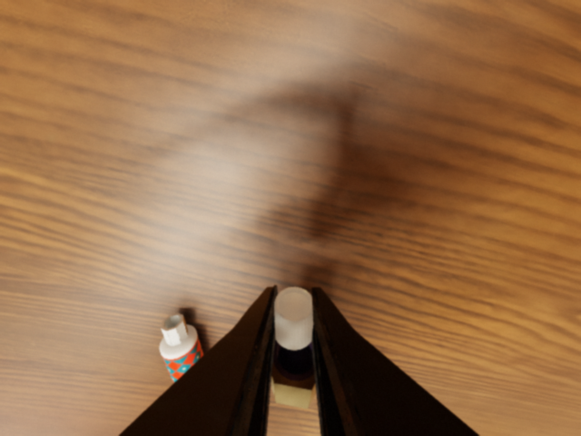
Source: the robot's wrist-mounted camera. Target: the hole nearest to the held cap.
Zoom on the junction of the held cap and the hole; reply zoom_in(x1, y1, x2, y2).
zoom_in(230, 296, 370, 436)
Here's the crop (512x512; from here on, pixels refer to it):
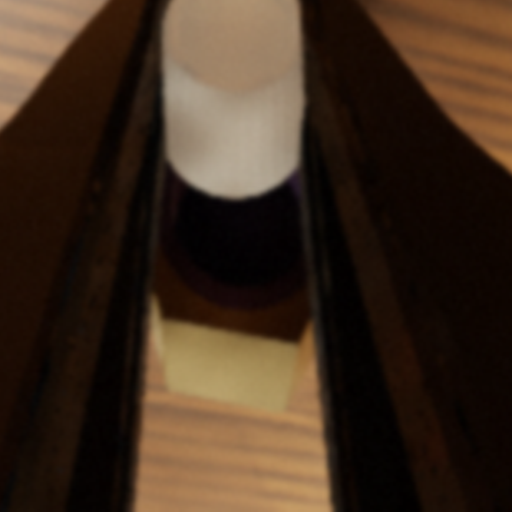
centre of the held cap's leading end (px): (233, 119)
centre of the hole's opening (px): (243, 198)
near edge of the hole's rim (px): (238, 286)
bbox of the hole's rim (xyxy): [171, 124, 315, 286]
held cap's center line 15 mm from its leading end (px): (235, 37)
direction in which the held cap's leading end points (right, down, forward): [0.00, 0.86, 0.50]
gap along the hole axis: 16.3 mm
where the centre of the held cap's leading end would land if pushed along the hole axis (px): (231, 181)
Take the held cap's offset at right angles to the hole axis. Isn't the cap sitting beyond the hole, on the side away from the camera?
Yes
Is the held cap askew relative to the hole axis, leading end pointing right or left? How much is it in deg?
right, 1°
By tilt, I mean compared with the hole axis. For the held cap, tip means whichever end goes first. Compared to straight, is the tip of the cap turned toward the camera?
Yes
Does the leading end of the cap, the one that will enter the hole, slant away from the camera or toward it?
toward
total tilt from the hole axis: 5°
